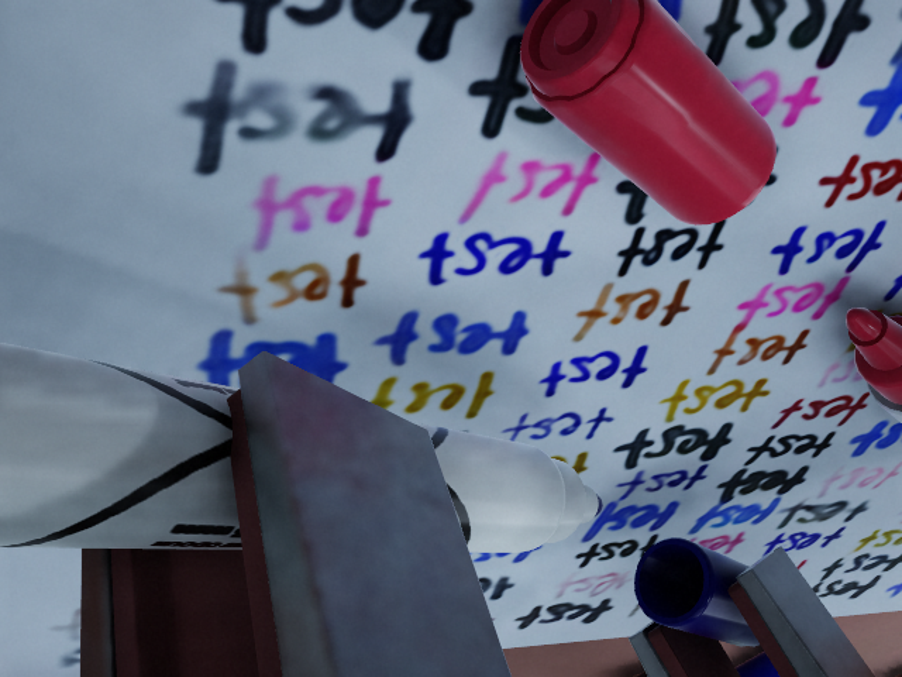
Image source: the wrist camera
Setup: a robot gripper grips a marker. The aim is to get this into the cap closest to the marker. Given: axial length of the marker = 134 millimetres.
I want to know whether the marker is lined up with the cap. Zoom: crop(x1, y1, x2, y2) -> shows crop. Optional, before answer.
crop(460, 317, 820, 677)
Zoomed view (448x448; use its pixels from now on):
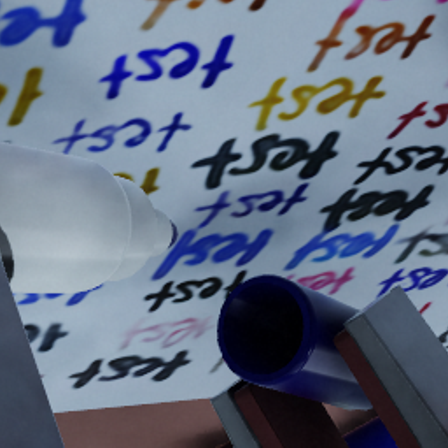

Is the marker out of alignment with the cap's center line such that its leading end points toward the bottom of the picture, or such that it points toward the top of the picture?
Up

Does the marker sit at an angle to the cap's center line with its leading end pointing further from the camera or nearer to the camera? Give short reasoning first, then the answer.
Leading end at (173, 234)
30 mm back along its center line: (60, 223)
If it were straight, that would be at (35, 177)
The difference has a component of 34.8 px nearer to the camera
At about 6.5 px/mm, that's 34.8 / 6.5 = 5.4 mm
Its tail end leans asin(5.4 / 30) = 10° that way, so its leading end points further from the camera
So: Further

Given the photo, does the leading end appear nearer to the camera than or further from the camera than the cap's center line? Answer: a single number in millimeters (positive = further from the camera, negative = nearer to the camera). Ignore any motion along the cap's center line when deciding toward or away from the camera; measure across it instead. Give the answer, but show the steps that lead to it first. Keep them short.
Leading end at (173, 234), cap at (262, 328)
Gap along the axis ≈ 30.5 mm
Pushed straight in, it lands at (284, 280)
Its miss has a component of 5.6 px nearer to the camera
Scale that way ≈ 5.96 px/mm
Offset = 5.6 / 5.96 = 0.9 mm
So: -0.9
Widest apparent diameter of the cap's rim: 92 px
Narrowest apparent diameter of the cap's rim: 80 px
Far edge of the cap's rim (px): (225, 313)
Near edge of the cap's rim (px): (301, 343)
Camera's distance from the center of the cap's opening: 20.7 cm
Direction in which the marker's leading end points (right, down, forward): [0.55, 0.17, 0.82]
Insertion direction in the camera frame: [0.64, 0.33, 0.69]
